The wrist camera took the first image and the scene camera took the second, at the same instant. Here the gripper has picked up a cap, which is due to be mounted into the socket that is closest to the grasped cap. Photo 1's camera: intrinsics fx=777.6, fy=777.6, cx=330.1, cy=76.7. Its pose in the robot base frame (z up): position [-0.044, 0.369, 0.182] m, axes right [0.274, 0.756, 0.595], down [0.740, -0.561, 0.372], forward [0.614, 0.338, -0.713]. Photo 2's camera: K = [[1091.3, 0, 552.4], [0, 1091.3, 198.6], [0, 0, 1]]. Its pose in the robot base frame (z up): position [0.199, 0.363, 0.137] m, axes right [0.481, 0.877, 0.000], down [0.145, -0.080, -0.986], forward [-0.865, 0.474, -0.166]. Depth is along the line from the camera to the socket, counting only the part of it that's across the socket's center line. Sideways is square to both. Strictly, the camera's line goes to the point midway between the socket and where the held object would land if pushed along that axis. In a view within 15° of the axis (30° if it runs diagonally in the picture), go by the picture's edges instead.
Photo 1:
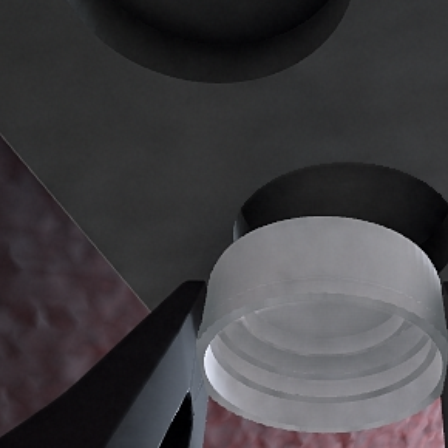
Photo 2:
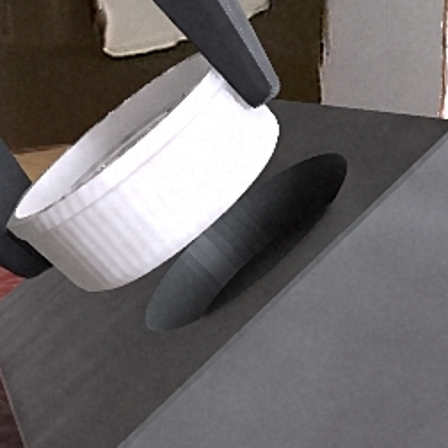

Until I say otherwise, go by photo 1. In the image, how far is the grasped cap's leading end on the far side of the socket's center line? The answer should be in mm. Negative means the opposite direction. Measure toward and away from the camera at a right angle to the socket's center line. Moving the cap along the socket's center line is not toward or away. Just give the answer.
-0.3
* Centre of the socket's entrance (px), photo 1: (345, 240)
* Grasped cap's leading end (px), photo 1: (324, 284)
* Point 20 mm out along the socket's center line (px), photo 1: (347, 358)
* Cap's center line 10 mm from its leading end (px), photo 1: (323, 345)
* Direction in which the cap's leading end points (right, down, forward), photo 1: [0.01, -0.64, 0.77]
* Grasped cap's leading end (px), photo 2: (187, 207)
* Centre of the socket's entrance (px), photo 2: (246, 237)
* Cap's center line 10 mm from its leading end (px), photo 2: (134, 153)
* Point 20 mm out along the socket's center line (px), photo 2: (144, 128)
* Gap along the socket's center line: 8.2 mm
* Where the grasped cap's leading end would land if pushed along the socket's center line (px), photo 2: (228, 250)
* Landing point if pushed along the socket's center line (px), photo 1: (325, 239)
